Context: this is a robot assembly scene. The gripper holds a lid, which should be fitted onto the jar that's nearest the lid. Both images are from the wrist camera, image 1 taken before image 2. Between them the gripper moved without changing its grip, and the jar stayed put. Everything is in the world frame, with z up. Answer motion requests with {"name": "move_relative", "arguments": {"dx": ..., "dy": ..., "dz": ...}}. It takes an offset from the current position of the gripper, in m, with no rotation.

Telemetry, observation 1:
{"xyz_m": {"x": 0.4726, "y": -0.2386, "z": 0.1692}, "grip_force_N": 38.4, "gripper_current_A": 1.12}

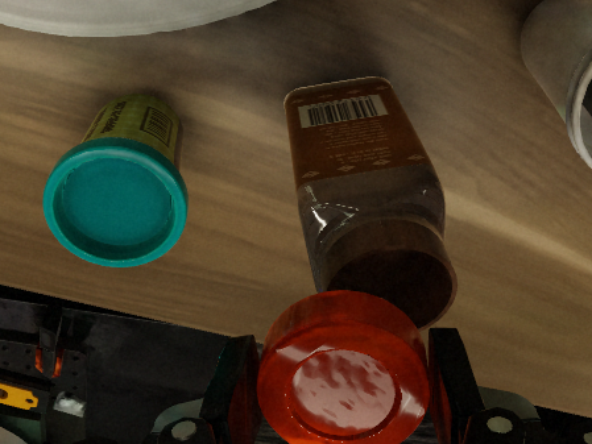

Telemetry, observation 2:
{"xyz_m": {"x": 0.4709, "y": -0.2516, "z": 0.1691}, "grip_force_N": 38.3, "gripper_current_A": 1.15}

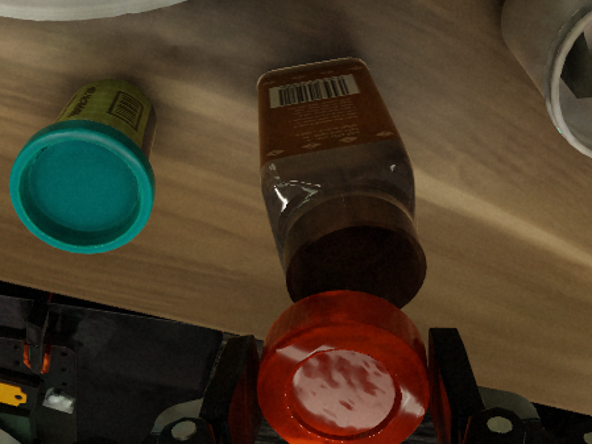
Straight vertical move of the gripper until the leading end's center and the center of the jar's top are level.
{"name": "move_relative", "arguments": {"dx": 0.0000, "dy": 0.0000, "dz": -0.0132}}
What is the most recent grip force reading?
38.3 N
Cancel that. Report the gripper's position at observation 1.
{"x": 0.4726, "y": -0.2386, "z": 0.1692}
